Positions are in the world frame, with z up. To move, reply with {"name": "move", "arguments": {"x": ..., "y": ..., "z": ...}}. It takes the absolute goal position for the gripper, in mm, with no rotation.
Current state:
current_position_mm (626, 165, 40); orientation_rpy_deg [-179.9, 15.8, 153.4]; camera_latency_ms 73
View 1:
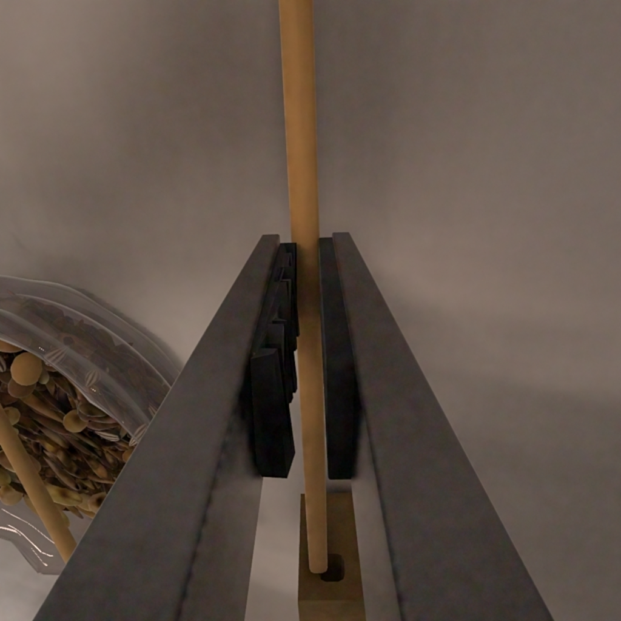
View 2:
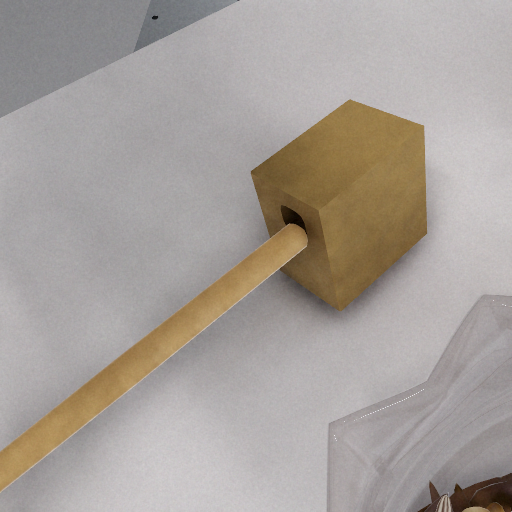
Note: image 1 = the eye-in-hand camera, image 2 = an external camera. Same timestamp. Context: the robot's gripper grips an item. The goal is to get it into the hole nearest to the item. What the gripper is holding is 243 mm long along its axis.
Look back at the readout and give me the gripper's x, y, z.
(626, 165, 40)
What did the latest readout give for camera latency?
73 ms
